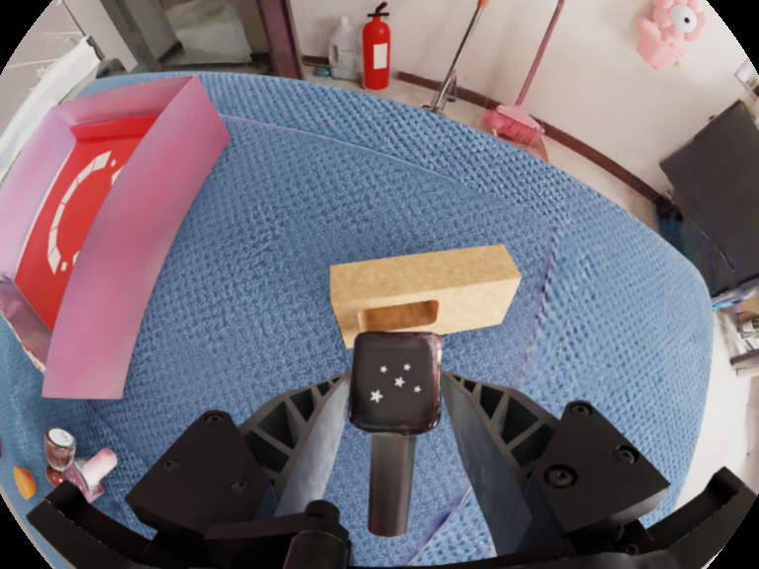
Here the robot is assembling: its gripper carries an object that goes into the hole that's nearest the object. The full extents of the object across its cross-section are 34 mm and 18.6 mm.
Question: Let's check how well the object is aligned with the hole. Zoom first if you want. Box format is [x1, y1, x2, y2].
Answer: [280, 160, 650, 530]
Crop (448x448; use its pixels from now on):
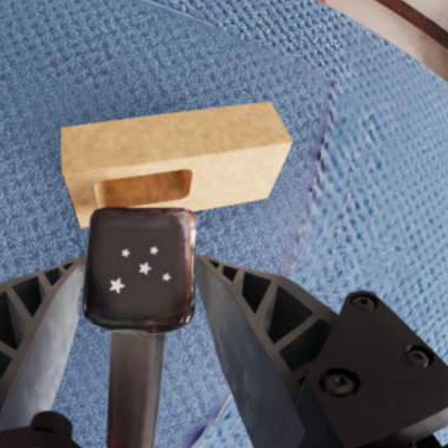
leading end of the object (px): (144, 214)
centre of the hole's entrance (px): (144, 190)
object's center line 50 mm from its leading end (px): (136, 366)
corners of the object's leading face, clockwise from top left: (90, 206), (194, 206), (194, 221), (103, 221)
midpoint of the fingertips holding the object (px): (140, 261)
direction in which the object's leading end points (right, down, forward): [0.06, -0.90, 0.43]
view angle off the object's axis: 74°
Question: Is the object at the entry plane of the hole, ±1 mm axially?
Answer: no
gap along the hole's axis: 12 mm
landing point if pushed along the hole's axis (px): (139, 184)
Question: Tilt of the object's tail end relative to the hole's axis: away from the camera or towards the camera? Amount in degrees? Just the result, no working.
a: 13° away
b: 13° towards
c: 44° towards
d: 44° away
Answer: a
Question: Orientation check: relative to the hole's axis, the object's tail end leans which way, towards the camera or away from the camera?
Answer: away
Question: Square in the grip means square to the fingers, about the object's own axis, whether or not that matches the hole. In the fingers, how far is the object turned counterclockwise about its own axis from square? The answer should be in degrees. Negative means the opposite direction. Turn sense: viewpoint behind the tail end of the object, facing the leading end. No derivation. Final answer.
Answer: +8
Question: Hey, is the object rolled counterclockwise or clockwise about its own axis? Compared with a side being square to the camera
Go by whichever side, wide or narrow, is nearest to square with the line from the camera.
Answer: counterclockwise
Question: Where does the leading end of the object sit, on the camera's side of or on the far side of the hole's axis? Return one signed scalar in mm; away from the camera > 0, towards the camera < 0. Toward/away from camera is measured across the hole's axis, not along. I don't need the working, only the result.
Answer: -4
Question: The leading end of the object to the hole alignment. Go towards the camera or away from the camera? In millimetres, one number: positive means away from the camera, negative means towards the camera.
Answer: +4
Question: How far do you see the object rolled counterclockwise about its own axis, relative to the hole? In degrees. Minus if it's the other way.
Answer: +8
